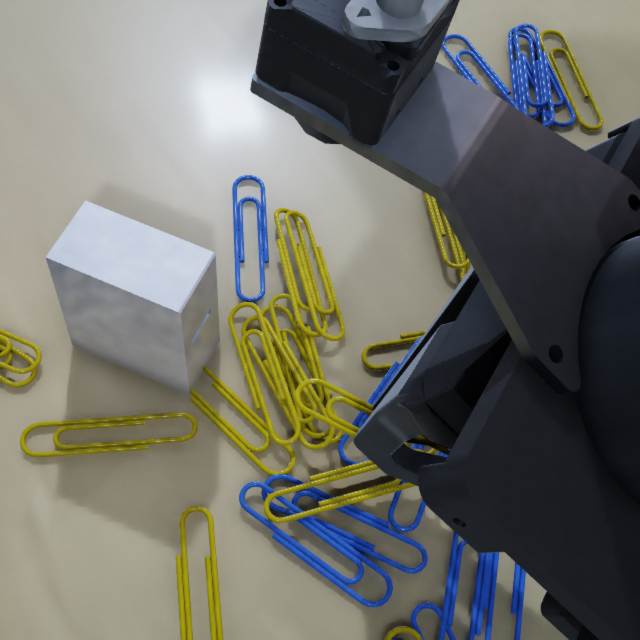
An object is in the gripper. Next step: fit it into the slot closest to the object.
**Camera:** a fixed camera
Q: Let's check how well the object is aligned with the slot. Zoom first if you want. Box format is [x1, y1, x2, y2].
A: [130, 200, 410, 480]
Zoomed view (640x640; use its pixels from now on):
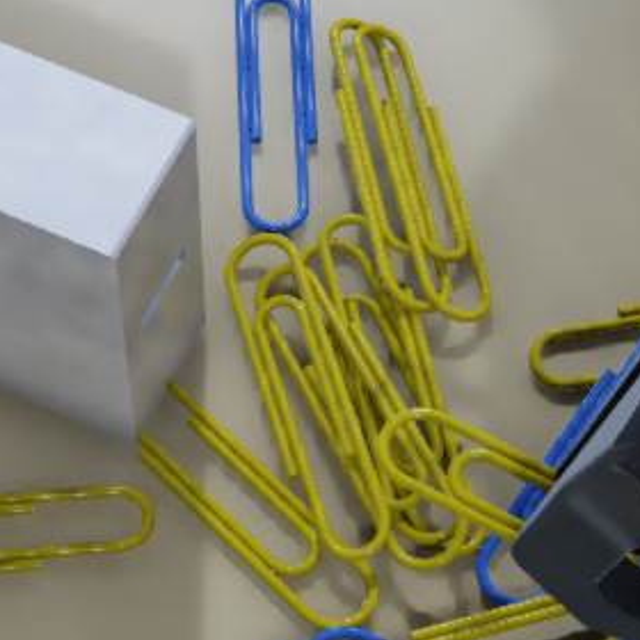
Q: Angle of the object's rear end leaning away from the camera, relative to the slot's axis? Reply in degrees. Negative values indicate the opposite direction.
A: -3
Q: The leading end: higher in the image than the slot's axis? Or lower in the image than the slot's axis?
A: Lower
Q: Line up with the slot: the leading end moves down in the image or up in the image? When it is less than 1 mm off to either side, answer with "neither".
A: Up
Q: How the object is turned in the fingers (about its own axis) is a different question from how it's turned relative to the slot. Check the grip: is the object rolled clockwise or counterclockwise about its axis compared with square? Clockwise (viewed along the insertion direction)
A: Counterclockwise
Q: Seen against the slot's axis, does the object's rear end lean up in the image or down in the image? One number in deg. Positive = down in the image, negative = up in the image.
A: 4
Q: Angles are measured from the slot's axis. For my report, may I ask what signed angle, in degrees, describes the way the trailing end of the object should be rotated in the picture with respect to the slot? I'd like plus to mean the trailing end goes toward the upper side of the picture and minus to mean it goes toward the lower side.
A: +4°
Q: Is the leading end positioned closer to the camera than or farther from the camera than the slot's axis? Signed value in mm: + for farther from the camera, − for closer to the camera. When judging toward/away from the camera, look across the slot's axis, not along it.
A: 2
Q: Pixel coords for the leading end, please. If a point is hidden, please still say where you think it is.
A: (382, 428)
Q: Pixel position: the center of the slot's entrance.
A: (163, 288)
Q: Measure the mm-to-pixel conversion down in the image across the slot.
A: 8.2
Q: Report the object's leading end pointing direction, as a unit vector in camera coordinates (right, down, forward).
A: [-0.88, -0.43, 0.21]
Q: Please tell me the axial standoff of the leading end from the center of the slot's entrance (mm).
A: 32
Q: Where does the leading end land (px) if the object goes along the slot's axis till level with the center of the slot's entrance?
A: (149, 331)
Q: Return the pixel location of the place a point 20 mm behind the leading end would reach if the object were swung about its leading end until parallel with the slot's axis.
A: (534, 492)
